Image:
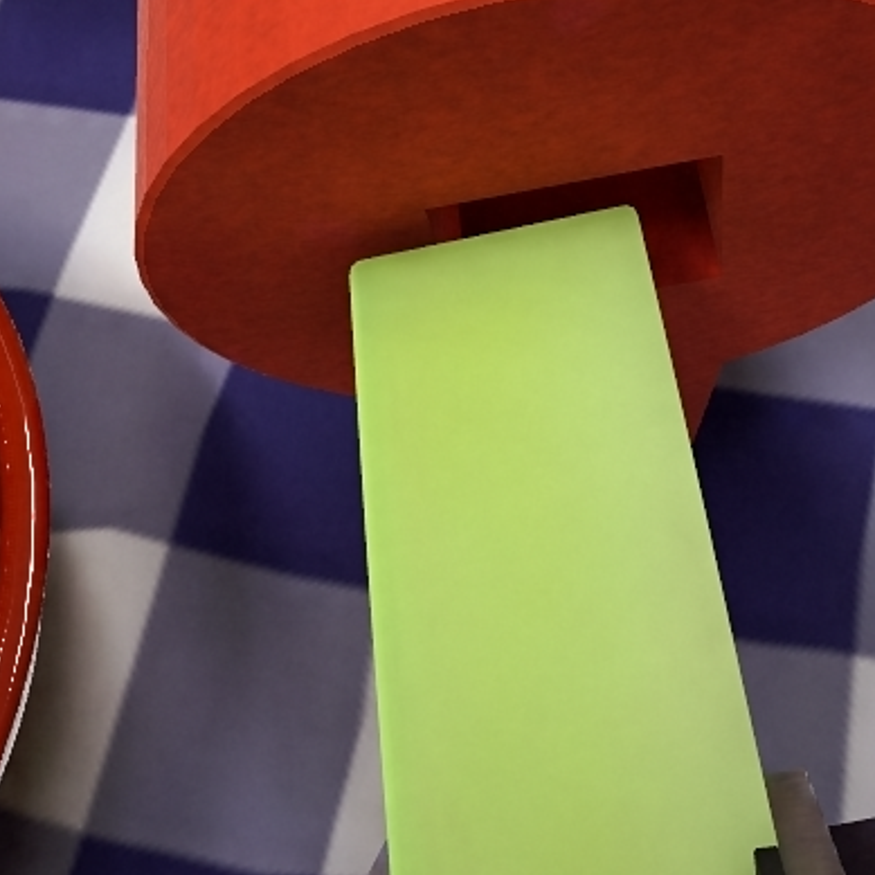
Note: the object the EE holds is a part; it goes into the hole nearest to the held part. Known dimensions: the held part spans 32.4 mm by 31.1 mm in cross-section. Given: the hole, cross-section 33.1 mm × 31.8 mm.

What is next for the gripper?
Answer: Swing the part's back end 5° away from the viewer, pivoting on its leading end. Shift the part 9 mm to the right and 3 mm toward the viewer. Then guide it straight in.
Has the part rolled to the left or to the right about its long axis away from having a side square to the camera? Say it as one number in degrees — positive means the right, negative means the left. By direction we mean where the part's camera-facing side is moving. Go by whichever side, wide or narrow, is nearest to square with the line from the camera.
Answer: -5
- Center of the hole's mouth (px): (586, 245)
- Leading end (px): (513, 289)
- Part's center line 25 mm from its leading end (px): (543, 488)
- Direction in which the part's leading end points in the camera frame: [-0.16, -0.80, 0.58]
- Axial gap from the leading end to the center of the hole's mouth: 3 mm
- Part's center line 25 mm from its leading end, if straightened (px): (541, 495)
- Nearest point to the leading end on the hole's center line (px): (590, 268)
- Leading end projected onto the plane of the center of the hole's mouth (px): (510, 266)
